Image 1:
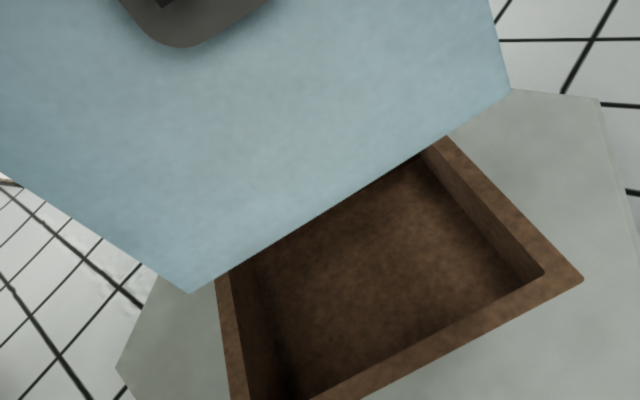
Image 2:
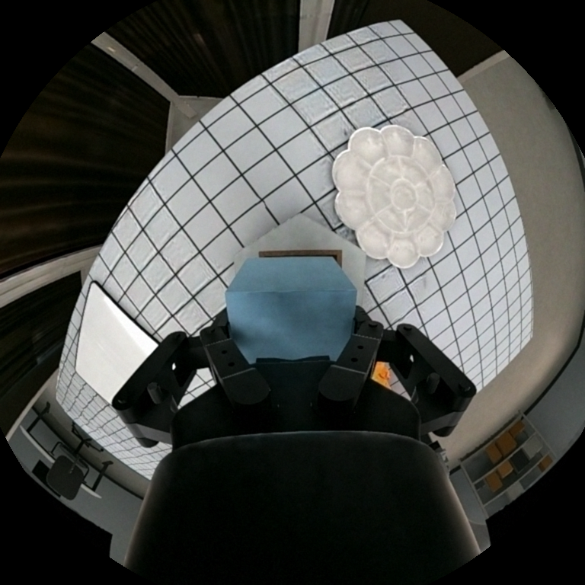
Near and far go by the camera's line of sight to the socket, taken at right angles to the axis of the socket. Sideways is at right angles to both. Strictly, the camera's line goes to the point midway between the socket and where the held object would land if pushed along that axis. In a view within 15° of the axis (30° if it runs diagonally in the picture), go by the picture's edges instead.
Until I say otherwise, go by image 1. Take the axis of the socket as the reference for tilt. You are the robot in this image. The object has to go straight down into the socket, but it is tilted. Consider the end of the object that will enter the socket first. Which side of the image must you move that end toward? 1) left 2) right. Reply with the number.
1

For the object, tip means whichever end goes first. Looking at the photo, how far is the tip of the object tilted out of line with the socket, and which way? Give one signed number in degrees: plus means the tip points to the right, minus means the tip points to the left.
4°

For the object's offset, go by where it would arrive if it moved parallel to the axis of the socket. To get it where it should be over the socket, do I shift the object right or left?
left

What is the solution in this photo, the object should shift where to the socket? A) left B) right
A

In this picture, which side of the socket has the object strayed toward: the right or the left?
It has strayed toward the right.

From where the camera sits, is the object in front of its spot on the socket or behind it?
behind

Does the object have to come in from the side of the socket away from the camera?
Yes
